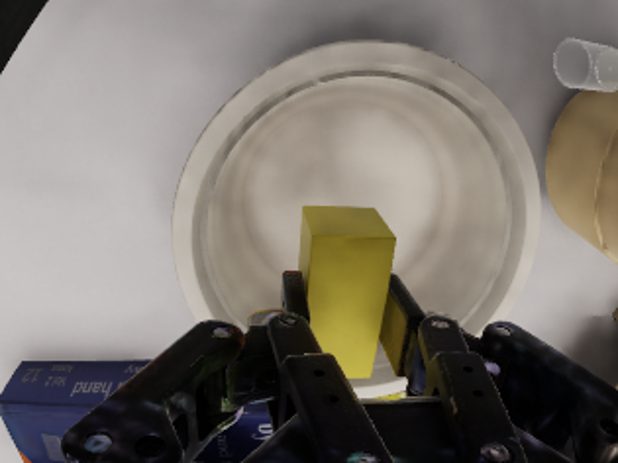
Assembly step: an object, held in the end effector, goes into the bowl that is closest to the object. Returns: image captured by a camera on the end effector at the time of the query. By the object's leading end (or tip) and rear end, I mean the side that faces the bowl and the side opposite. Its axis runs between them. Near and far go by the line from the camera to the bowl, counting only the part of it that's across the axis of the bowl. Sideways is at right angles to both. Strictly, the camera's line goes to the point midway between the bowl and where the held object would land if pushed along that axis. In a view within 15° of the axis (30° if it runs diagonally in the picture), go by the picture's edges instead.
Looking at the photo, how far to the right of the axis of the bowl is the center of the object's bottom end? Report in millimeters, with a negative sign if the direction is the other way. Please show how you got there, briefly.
Leading end at [332, 275], bowl at [370, 247]
Gap along the axis ≈ 0.7 mm
Pushed straight in, it lands at [332, 274]
Its miss has a component of 45.3 px to the left
Scale that way ≈ 2.53 px/mm
Offset = 45.3 / 2.53 = 17.9 mm
=> -17.9

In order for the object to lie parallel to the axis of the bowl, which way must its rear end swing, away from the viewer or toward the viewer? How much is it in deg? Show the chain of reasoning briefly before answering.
If it were straight, the object would be seen about 29° from end-on
It's seen about 29° from end-on
Its rear end leans 29 - 29 = 0°
=> 0°

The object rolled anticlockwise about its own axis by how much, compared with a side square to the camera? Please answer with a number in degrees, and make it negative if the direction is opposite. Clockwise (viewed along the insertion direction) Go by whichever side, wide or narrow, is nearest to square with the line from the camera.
-22

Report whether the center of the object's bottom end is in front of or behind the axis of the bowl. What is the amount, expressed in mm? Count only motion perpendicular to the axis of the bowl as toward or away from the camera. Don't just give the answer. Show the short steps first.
Leading end at [332, 275], bowl at [370, 247]
Gap along the axis ≈ 0.7 mm
Pushed straight in, it lands at [332, 274]
Its miss has a component of 10.1 px away from the viewer
Scale that way ≈ 2.25 px/mm
Offset = 10.1 / 2.25 = 4.5 mm
=> Behind, 4.5 mm
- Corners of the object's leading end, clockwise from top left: [302, 204], [375, 206], [356, 335], [292, 335]
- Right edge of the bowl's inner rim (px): [522, 181]
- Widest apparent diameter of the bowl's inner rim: 341 px
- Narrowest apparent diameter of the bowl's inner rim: 311 px
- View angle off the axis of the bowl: 28°
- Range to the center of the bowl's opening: 18.4 cm
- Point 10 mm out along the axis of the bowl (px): [375, 258]
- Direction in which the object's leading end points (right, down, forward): [0.02, -0.44, 0.90]
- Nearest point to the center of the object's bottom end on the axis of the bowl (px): [370, 248]
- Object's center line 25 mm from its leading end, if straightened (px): [342, 308]
